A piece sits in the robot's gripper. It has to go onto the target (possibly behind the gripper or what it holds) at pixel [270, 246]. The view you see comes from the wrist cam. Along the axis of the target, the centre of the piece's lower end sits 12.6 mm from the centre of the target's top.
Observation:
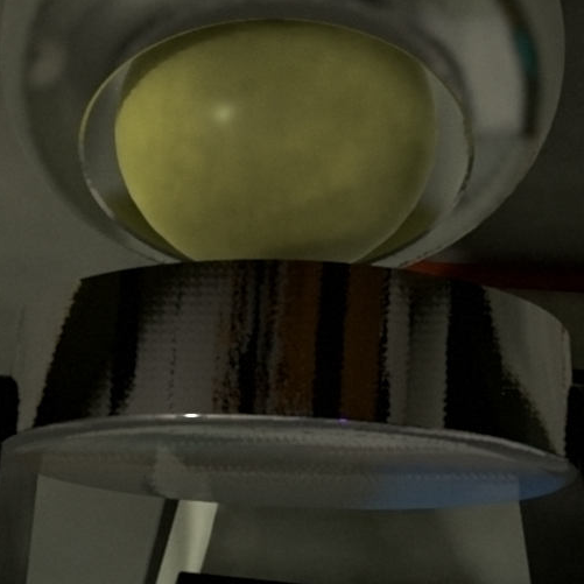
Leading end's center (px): (285, 350)
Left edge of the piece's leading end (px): (23, 340)
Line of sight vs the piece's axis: 75 degrees
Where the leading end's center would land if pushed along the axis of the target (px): (287, 263)
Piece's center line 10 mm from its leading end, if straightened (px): (284, 427)
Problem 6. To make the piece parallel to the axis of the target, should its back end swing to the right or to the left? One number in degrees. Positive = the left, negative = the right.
0
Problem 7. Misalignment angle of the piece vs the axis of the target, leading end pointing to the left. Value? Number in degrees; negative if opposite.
0
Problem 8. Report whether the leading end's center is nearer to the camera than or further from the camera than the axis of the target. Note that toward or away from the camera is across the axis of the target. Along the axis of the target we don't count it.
Further
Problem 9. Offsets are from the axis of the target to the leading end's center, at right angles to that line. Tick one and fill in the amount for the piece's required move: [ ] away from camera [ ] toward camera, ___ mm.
Toward camera, 3.6 mm
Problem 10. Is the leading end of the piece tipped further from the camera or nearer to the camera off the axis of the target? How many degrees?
15 degrees nearer
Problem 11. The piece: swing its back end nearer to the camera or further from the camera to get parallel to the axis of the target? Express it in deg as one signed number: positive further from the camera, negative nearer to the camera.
-15
